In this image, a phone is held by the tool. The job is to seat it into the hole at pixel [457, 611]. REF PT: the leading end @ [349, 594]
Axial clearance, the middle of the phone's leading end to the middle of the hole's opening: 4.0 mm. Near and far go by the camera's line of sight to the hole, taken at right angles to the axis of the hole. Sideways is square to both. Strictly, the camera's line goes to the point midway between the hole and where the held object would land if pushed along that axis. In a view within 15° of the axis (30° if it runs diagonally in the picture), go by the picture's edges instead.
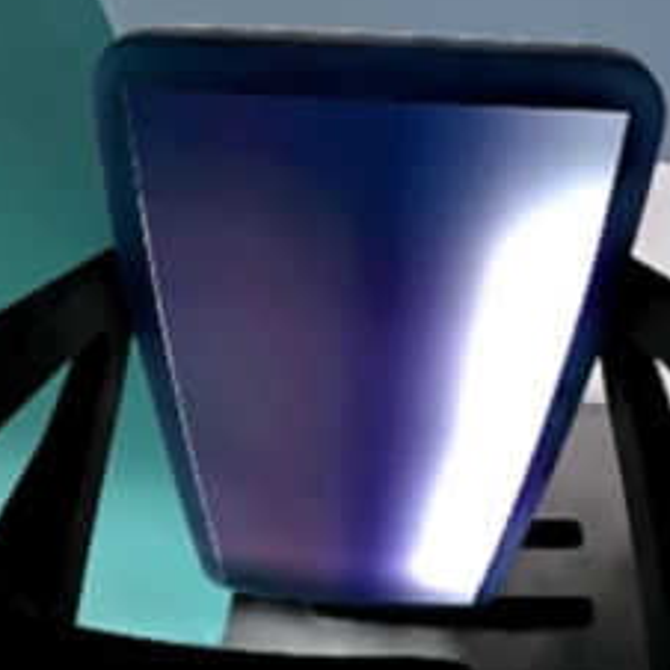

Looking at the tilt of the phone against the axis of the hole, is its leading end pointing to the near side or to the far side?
far side

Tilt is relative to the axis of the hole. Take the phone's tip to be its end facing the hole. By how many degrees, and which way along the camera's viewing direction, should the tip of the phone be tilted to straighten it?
2.5° toward the camera

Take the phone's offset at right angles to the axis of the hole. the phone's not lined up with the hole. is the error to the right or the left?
to the left

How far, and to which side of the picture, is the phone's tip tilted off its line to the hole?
4.4° to the right

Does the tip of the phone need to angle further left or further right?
Further left

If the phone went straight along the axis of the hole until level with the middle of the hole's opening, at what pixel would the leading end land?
[347, 599]
